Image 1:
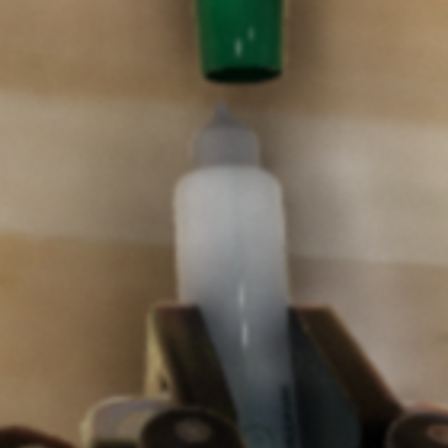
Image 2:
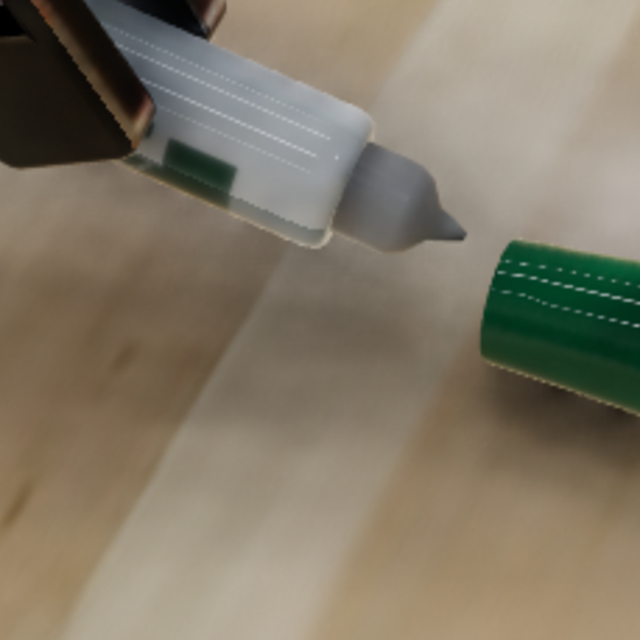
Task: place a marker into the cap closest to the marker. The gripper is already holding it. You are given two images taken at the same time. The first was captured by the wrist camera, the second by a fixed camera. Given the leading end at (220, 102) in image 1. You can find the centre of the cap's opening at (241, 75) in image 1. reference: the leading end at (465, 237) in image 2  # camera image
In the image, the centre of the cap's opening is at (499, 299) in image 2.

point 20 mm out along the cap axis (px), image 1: (245, 185)
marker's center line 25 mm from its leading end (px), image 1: (230, 238)
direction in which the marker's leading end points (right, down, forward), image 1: [0.02, -0.89, 0.45]
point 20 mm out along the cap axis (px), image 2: (341, 258)
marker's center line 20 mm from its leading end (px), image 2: (311, 168)
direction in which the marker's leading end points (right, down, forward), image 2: [0.91, 0.41, -0.01]
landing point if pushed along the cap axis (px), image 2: (512, 249)
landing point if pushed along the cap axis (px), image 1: (219, 69)

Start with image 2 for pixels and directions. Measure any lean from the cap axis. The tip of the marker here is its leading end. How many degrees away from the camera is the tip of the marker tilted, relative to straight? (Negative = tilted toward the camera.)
11°
